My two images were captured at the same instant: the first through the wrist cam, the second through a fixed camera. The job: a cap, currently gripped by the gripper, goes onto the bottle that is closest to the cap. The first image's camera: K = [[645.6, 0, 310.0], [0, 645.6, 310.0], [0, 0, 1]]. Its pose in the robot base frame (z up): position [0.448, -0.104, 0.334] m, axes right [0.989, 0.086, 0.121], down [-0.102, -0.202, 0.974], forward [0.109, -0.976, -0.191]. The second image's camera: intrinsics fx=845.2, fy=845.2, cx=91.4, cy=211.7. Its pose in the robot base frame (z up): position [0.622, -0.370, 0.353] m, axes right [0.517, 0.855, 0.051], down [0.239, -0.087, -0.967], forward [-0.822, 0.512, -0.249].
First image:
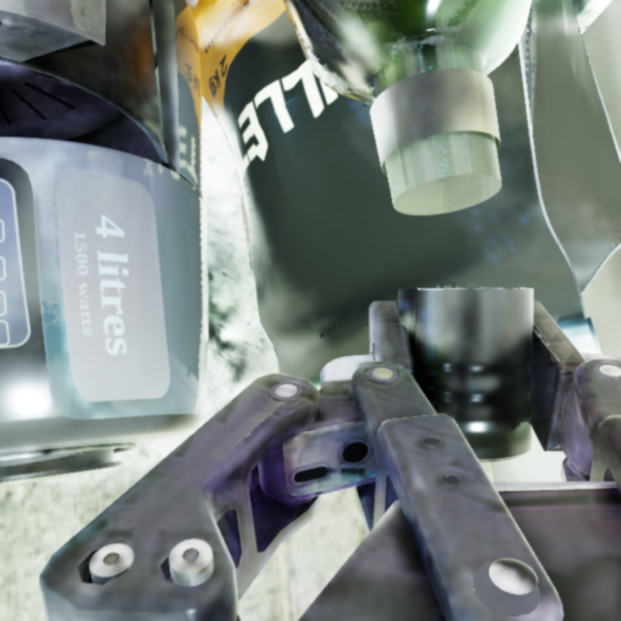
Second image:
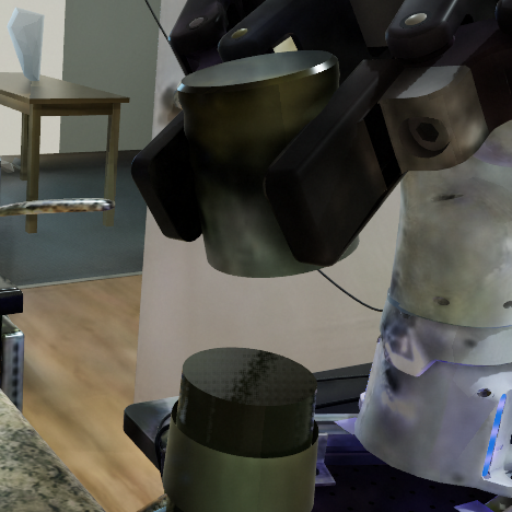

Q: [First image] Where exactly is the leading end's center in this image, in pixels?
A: (464, 288)

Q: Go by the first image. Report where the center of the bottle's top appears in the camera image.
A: (446, 196)

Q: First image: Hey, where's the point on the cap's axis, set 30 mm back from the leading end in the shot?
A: (464, 415)

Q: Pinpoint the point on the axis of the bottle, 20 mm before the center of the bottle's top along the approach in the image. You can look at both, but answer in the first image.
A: (459, 271)

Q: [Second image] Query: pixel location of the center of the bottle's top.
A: (249, 374)

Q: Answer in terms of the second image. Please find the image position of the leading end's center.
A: (281, 246)

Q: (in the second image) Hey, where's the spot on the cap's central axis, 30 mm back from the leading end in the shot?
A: (260, 104)

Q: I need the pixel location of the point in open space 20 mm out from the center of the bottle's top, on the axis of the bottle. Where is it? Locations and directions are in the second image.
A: (258, 282)

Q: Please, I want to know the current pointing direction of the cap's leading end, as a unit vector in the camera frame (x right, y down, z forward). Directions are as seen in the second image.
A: [0.20, 0.93, 0.29]

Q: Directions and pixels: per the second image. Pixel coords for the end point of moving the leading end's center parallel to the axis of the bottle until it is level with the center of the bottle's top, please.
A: (268, 363)

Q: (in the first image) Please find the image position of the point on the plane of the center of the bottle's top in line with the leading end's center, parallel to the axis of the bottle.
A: (446, 185)

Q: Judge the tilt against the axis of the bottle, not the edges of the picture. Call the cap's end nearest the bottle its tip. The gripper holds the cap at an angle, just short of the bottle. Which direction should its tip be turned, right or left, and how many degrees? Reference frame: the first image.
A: Left, 10 degrees

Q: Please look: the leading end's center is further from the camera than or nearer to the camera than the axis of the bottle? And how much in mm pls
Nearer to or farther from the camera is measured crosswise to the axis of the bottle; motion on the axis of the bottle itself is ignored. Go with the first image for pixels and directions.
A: Nearer, 8.0 mm

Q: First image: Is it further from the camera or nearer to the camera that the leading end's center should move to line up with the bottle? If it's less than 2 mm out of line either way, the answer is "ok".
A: Further

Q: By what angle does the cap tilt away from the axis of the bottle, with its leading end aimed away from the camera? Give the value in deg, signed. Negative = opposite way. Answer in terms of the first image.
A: -11

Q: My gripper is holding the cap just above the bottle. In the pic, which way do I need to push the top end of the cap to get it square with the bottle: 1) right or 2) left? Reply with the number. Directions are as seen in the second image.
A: 1

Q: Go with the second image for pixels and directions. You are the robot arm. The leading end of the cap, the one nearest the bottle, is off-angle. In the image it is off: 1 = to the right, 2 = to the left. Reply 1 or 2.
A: 1
